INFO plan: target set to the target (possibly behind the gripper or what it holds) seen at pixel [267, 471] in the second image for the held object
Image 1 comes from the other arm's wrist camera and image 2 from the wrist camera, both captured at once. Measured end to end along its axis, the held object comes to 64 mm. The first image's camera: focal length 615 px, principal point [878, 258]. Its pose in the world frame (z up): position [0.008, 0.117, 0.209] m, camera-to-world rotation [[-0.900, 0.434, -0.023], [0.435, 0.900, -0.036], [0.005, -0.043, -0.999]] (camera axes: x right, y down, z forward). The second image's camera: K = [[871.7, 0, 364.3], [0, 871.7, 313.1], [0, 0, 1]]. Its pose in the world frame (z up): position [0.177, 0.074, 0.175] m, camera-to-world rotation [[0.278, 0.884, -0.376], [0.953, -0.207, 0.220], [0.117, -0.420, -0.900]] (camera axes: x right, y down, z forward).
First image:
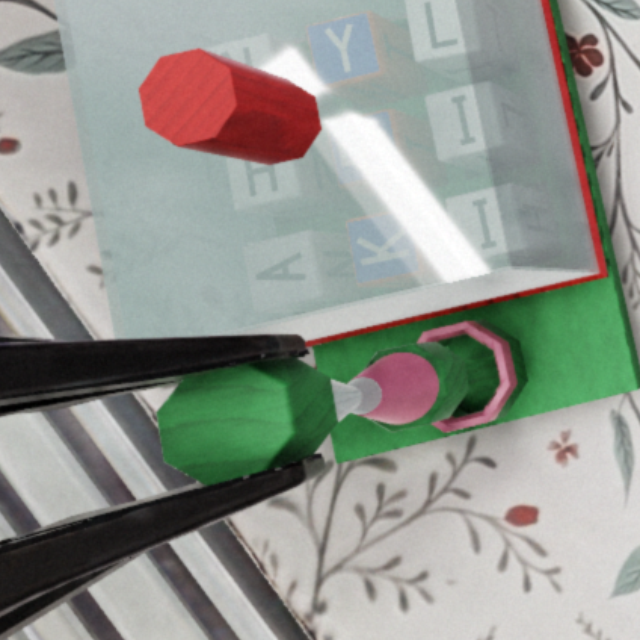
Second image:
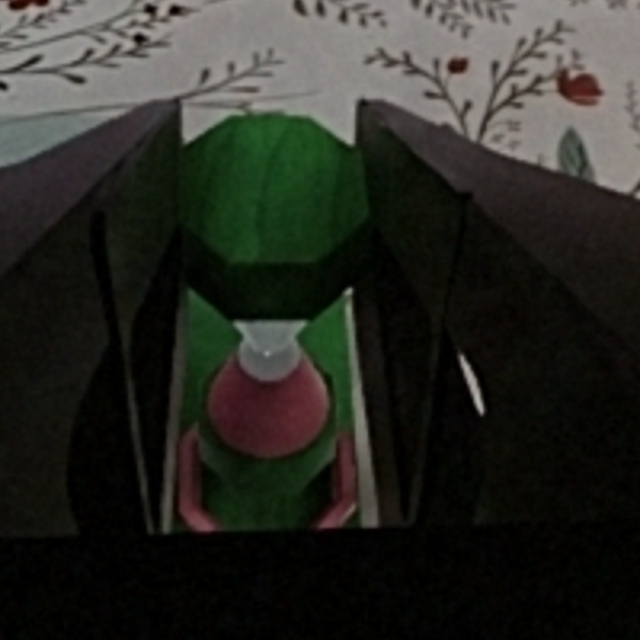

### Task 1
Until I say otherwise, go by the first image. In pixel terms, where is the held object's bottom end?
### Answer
[427, 382]

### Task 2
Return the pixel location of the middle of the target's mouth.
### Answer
[454, 376]

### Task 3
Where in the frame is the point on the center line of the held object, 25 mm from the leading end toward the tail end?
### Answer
[367, 394]

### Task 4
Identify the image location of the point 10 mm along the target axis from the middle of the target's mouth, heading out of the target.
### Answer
[431, 381]

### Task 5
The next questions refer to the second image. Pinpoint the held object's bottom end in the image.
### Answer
[268, 435]

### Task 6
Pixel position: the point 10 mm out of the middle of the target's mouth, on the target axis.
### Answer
[267, 456]

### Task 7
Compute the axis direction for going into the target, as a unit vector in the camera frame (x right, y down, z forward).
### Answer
[-0.12, 0.42, 0.90]

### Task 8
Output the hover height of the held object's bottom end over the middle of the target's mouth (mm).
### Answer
15

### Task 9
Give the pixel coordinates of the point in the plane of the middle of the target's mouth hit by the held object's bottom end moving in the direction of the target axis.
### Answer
[267, 459]

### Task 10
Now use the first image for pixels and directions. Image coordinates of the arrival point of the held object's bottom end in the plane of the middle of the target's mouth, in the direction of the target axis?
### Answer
[462, 375]

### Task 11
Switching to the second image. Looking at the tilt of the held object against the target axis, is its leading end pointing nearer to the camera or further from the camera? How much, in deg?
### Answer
8.2 deg nearer

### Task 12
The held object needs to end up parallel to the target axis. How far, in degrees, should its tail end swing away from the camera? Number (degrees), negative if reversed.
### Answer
-8.2

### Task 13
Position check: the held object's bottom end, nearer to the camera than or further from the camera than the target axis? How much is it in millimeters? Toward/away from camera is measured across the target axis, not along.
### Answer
2 mm further

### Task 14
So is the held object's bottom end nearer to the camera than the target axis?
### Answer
no

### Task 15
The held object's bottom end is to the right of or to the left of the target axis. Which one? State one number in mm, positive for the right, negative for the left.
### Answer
0

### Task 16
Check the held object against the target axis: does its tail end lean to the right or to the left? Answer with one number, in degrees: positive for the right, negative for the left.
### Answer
-1.2

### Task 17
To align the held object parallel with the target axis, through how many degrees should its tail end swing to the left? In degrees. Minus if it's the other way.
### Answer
-1.2

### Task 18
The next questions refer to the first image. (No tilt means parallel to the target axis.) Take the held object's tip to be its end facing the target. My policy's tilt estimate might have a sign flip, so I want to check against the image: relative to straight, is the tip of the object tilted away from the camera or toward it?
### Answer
The tip is tilted away from the camera.

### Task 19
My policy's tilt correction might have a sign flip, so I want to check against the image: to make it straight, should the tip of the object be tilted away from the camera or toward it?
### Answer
The tip should be tilted toward the camera.

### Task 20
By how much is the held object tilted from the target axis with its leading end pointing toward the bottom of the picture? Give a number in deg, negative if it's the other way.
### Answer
0.7
